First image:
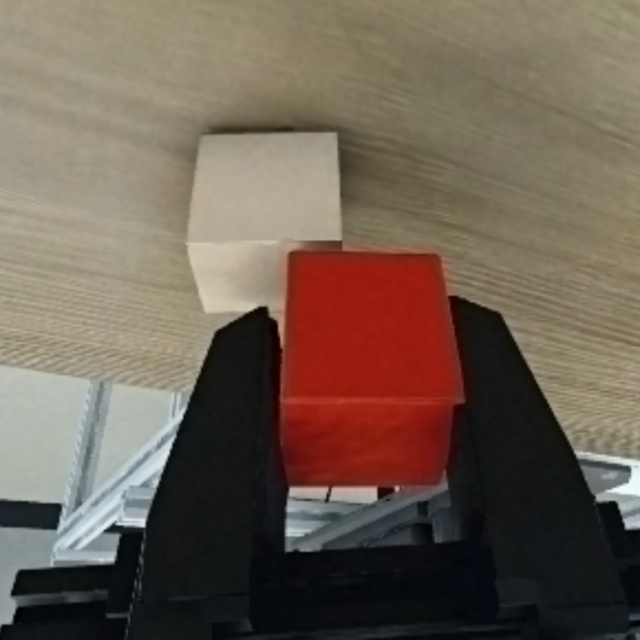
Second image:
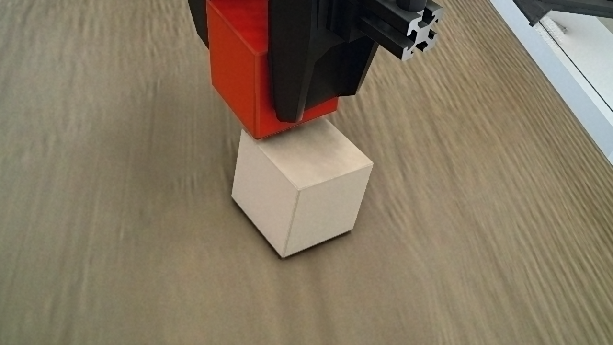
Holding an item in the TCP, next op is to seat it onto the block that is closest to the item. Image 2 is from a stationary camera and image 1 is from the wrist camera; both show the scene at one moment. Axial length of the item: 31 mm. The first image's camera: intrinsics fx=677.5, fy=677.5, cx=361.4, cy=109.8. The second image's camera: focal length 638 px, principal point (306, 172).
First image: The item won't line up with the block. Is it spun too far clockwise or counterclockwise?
It's spun 3.8° too far clockwise.

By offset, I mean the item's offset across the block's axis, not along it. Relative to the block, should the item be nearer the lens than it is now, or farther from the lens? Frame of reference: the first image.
Farther

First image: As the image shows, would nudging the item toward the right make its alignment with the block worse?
Yes

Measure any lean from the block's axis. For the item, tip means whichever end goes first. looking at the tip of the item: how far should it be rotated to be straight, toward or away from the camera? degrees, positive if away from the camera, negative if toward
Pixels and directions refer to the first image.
-10.6°

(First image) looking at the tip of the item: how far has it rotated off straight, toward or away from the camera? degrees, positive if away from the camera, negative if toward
+10.6°
